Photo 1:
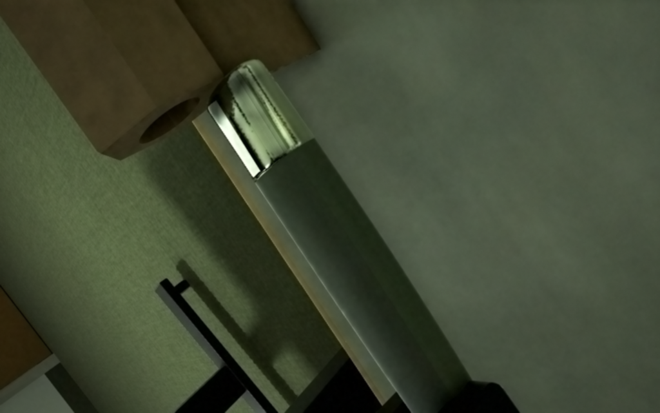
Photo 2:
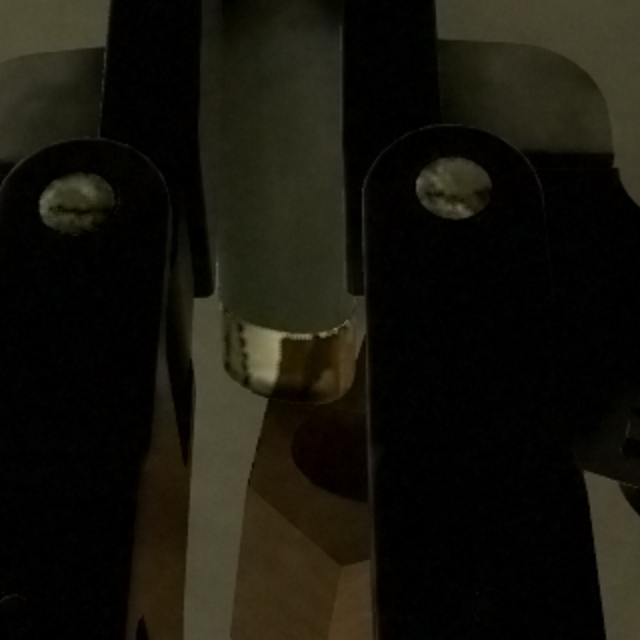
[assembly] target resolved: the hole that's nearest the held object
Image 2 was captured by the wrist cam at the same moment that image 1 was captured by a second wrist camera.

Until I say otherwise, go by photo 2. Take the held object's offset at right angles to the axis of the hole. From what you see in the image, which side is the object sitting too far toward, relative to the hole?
The left
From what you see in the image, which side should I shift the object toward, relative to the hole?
The right
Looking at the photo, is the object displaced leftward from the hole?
Yes
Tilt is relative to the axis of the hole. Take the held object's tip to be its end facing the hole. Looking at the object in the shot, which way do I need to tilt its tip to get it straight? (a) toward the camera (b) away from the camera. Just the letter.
a
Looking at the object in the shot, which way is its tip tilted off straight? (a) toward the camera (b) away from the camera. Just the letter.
b
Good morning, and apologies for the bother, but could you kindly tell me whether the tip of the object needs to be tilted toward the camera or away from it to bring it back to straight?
Toward
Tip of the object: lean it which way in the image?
Left
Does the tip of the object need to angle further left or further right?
Further left
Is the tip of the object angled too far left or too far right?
Too far right
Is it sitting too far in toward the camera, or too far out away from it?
Too far out away from it
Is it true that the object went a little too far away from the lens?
Yes
